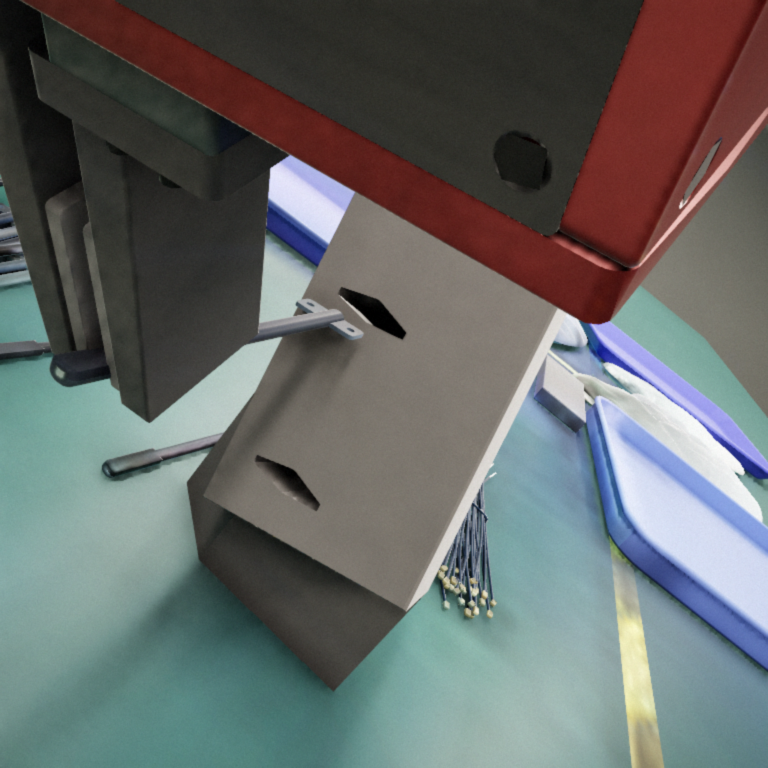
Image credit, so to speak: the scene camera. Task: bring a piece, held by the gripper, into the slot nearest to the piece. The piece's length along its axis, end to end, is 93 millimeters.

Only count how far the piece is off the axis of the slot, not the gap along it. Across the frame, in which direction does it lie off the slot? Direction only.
left
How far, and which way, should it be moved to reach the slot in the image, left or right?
8.9 mm right
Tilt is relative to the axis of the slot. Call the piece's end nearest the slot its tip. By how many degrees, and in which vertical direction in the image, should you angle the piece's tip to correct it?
14.9° down
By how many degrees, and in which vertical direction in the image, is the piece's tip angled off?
14.9° up
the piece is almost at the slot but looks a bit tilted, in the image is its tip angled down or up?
its tip is angled up.
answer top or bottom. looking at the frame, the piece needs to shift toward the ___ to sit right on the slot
top
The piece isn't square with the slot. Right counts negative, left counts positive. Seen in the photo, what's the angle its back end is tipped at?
14.1°
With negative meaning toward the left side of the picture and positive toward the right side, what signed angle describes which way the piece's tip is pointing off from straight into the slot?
+14.1°
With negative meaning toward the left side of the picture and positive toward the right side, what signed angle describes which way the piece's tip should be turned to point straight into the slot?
-14.1°
